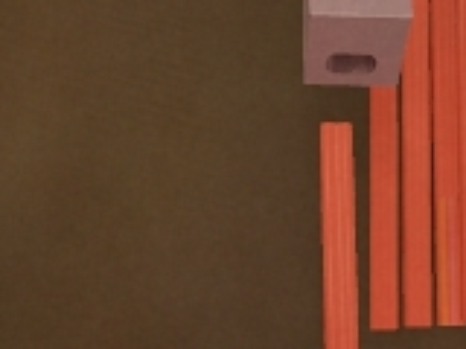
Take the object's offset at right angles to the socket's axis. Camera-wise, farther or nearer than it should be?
Farther
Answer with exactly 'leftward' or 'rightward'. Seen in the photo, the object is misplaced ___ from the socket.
leftward
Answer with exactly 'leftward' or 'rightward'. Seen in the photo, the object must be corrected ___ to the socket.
rightward
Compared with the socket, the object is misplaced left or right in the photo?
Left
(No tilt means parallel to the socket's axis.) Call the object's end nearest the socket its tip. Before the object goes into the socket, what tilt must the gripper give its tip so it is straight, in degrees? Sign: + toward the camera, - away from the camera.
-14°
